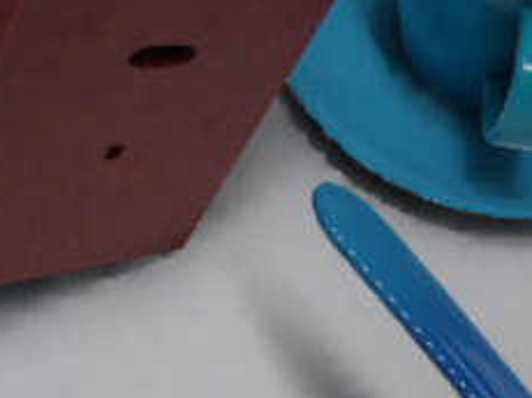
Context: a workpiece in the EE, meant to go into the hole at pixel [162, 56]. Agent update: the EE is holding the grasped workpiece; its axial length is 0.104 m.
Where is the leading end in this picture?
(319, 186)
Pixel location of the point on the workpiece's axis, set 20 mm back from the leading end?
(408, 290)
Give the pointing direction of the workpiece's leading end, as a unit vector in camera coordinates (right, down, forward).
[-0.63, -0.76, 0.14]
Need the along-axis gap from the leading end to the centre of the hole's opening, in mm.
29.7
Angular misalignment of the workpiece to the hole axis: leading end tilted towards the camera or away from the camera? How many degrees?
13.6° towards
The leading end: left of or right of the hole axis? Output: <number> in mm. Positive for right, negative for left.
6.6
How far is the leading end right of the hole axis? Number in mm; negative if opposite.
6.6
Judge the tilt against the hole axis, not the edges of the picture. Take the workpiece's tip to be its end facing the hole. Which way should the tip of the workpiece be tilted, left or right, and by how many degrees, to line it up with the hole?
Right, 2.5 degrees
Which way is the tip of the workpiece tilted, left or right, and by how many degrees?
Left, 2.5 degrees
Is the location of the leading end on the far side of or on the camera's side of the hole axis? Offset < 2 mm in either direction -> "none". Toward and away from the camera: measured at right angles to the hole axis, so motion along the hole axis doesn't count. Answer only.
far side
